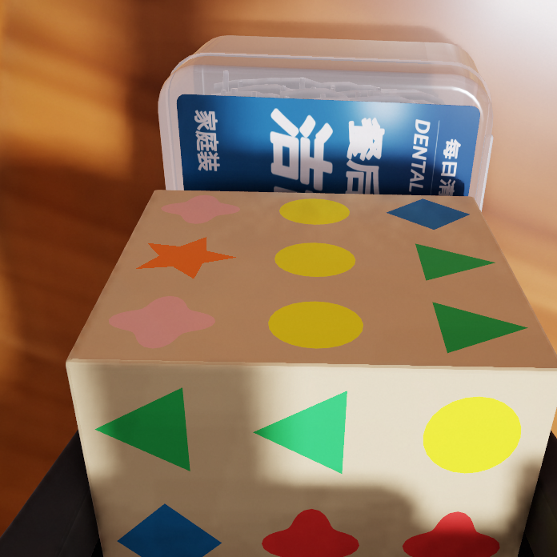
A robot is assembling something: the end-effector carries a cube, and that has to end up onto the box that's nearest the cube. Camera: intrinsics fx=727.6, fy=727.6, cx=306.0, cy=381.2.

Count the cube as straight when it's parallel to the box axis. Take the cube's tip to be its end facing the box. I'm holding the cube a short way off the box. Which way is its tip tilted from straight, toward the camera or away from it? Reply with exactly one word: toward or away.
away
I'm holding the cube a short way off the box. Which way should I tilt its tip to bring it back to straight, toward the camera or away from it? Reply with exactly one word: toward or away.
toward
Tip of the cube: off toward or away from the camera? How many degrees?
Away, 2°
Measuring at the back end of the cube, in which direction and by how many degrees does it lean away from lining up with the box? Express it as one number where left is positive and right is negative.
-5°
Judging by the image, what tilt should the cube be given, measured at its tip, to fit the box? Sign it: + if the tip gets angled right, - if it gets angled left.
5°
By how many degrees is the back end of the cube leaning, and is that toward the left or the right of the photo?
5°, toward the right.
